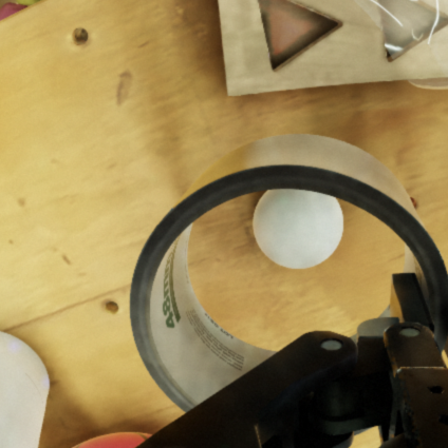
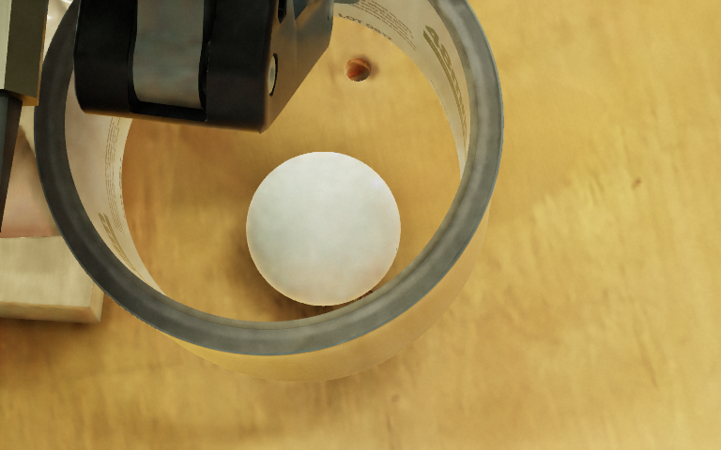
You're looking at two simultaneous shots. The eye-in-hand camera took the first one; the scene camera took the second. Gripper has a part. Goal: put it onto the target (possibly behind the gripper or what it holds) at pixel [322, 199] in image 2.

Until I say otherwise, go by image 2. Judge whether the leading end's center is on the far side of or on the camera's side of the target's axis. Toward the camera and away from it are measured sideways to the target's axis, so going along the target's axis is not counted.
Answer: camera's side
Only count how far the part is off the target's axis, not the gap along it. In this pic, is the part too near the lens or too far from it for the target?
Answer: Too near
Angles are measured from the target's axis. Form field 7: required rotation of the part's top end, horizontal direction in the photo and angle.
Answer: Right, 5°
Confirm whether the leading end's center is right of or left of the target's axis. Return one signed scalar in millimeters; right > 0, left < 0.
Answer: -7.5
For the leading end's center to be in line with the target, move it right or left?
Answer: right
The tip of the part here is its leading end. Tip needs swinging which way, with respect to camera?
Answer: Toward the camera.
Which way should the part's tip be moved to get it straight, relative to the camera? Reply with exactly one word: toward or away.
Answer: toward
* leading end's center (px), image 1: [293, 257]
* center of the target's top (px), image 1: [304, 240]
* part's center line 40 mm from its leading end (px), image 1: [285, 309]
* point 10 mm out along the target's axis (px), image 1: [308, 249]
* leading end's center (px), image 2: [288, 179]
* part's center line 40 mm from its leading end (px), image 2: [265, 132]
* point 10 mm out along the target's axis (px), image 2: [321, 183]
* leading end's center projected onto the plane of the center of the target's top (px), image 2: [293, 227]
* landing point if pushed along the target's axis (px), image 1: [284, 228]
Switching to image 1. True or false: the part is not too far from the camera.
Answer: True
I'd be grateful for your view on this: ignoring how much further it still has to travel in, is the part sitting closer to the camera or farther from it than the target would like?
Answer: closer
